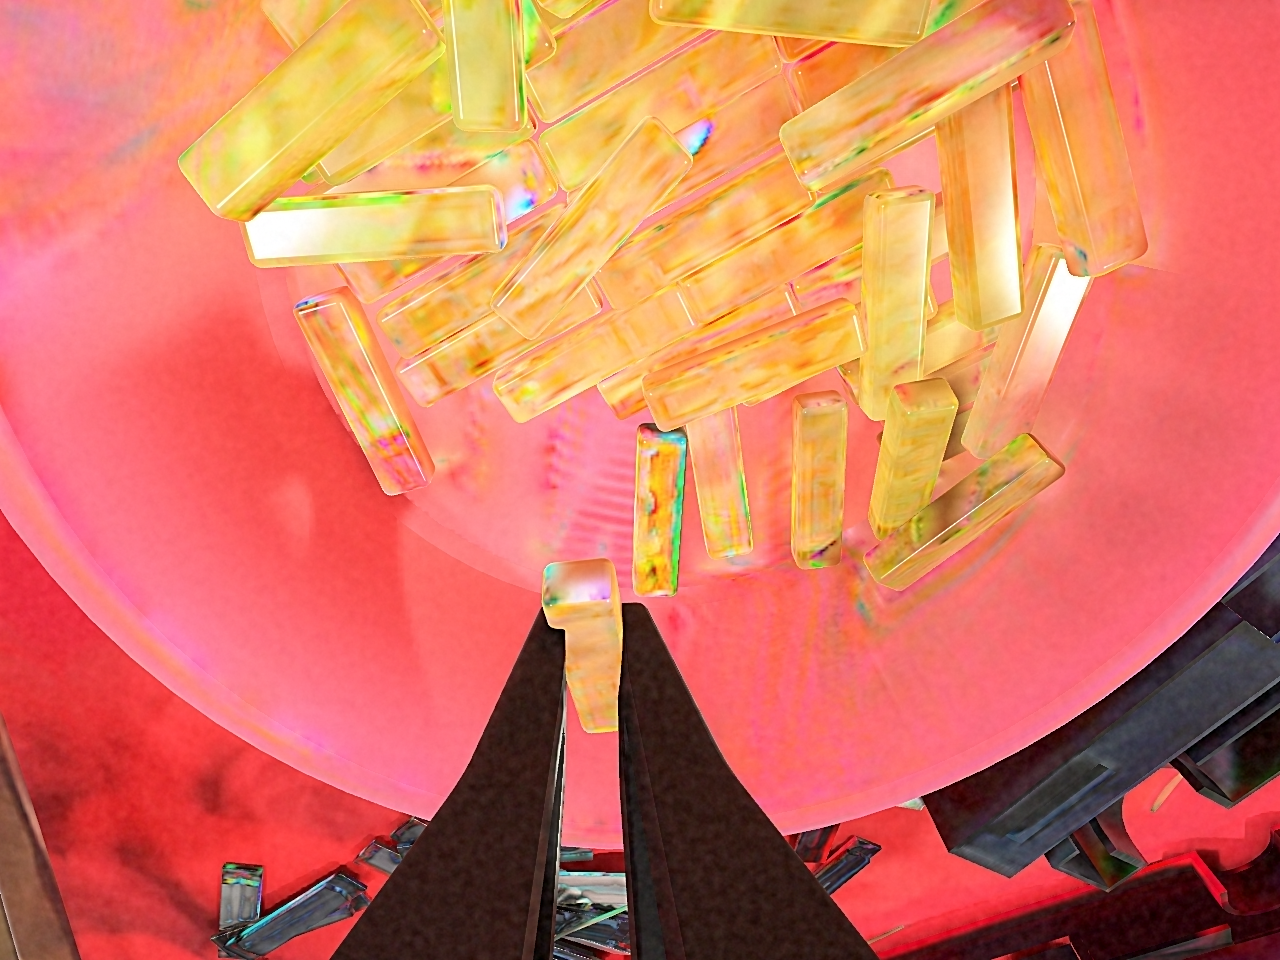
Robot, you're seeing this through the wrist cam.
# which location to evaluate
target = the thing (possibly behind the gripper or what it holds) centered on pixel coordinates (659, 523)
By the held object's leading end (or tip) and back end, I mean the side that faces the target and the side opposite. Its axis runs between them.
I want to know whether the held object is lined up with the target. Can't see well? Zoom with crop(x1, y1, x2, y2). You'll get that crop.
crop(330, 230, 910, 810)
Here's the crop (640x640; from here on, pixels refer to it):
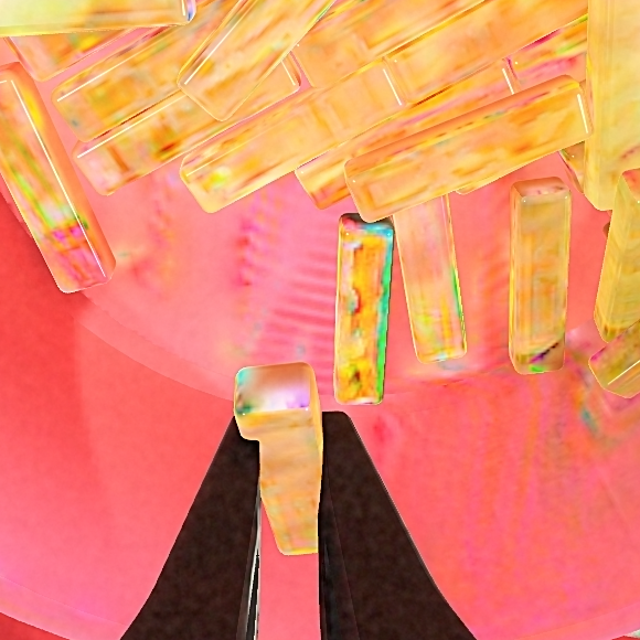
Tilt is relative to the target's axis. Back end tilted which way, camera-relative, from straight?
Away from the camera.
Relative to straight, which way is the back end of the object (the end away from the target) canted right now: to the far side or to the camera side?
Far side
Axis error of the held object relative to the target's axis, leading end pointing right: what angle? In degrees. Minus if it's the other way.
2
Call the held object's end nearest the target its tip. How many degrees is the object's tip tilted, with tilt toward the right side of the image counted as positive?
2°
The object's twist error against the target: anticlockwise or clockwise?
The twist error is anticlockwise.
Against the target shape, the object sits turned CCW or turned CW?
CCW
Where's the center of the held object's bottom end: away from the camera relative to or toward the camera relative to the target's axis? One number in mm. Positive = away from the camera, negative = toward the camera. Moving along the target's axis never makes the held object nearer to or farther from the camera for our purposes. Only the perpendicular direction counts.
-5
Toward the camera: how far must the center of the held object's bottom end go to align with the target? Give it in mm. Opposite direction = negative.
-5
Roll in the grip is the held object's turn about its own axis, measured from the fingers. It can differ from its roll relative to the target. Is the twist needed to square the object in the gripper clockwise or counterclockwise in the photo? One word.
clockwise
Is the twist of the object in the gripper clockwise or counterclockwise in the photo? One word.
counterclockwise
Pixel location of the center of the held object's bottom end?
(293, 444)
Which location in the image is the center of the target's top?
(364, 323)
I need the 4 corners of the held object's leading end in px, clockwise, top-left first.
(233, 362), (312, 354), (340, 507), (278, 513)
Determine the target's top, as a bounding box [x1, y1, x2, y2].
[335, 227, 395, 408]
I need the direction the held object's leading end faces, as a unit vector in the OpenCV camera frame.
[-0.06, -0.72, 0.69]
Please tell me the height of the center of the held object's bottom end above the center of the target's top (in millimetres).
35 mm
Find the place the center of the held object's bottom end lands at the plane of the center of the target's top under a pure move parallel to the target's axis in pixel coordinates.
(289, 306)
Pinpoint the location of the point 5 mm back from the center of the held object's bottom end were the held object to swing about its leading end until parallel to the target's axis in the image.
(294, 470)
